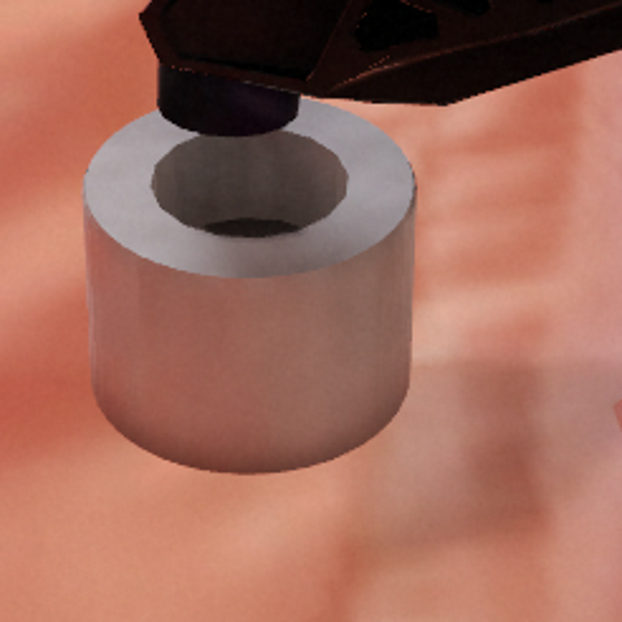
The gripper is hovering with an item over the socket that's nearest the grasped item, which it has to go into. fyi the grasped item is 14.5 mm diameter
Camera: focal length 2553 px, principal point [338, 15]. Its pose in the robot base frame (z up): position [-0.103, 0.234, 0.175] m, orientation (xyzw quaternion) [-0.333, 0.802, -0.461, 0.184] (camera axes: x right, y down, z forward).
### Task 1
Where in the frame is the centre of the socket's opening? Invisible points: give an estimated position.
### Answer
[249, 180]
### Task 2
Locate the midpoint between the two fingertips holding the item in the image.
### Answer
[168, 1]
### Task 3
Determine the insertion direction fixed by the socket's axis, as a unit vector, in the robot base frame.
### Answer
[0.00, 0.00, -1.00]
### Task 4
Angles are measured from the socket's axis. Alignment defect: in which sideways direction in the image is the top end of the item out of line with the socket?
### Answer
Right
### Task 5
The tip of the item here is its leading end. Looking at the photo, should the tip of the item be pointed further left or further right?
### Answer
It should be pointed further right.
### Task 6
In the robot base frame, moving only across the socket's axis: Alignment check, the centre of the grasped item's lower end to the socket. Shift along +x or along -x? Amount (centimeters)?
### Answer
0.28 cm -x
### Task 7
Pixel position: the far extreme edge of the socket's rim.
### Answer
[248, 126]
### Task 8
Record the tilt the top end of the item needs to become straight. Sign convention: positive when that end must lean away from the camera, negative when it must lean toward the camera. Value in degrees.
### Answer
-7°
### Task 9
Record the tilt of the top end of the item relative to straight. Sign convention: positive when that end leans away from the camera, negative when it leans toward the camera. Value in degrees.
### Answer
7°
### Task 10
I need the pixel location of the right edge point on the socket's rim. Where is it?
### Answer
[349, 179]
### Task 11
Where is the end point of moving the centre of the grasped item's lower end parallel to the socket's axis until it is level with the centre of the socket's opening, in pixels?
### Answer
[229, 171]
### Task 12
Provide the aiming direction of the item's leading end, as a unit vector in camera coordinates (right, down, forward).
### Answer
[-0.05, 0.92, 0.40]
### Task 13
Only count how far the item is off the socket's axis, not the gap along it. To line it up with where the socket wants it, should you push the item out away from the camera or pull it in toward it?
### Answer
Pull in
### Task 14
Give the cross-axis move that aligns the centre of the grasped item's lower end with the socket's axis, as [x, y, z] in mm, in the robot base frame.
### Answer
[-2.8, -0.4, 0.0]
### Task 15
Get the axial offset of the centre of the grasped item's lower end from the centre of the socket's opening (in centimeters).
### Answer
0.81
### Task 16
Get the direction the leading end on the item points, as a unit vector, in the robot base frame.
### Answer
[-0.06, 0.11, -0.99]
